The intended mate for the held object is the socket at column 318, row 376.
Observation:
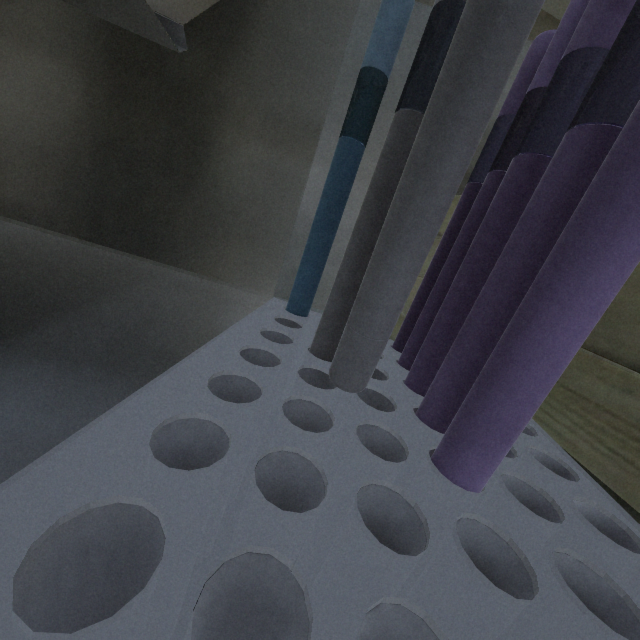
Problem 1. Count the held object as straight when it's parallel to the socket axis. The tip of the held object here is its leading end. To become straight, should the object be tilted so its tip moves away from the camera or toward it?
It should be tilted so its tip moves toward the camera.
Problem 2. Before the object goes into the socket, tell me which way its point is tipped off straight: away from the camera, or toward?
Away
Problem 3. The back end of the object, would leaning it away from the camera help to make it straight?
Yes
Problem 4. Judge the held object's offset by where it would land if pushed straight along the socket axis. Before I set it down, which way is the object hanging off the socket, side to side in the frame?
Right
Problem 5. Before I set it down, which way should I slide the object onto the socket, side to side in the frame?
Left
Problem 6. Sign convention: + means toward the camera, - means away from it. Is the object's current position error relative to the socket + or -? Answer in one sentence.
The error is +.
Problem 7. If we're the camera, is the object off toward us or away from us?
toward us
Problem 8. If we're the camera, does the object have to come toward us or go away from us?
away from us
